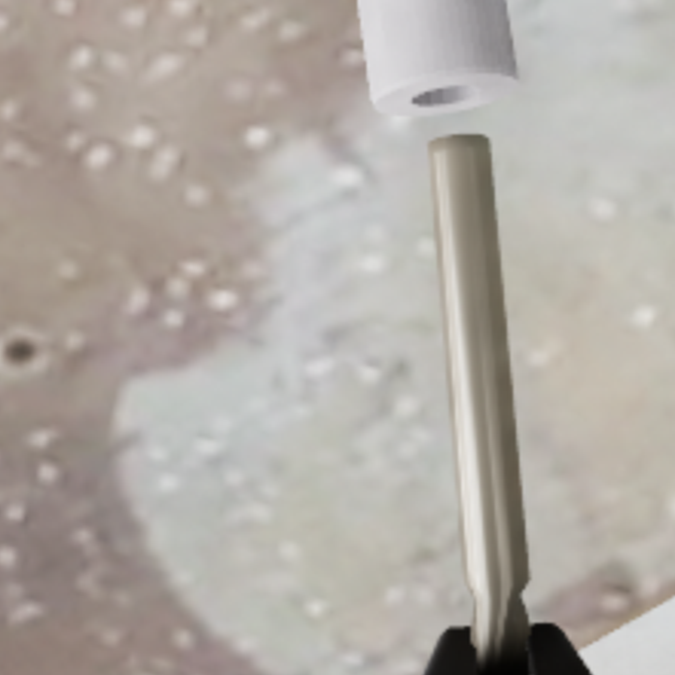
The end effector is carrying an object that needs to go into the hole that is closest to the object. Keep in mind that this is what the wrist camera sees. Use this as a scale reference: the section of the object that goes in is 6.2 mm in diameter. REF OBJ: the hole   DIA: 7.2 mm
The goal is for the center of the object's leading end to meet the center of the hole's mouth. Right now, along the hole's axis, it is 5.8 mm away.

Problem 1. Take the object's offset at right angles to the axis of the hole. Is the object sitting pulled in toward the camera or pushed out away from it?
Pulled in toward the camera, 4.2 mm.

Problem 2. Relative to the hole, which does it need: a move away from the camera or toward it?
away
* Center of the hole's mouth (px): [445, 96]
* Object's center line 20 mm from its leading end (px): [476, 345]
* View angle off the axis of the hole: 75.8 degrees
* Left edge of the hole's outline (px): [410, 101]
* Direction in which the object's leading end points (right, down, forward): [-0.07, -0.98, 0.17]
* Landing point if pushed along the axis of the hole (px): [449, 84]

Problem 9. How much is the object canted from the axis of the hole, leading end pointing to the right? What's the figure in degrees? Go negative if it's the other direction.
3.4

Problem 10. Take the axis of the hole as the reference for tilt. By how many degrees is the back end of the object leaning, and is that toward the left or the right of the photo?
3.4°, toward the left.

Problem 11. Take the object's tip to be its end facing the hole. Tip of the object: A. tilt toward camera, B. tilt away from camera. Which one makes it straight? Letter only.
A

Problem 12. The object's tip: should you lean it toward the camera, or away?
toward
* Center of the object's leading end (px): [458, 141]
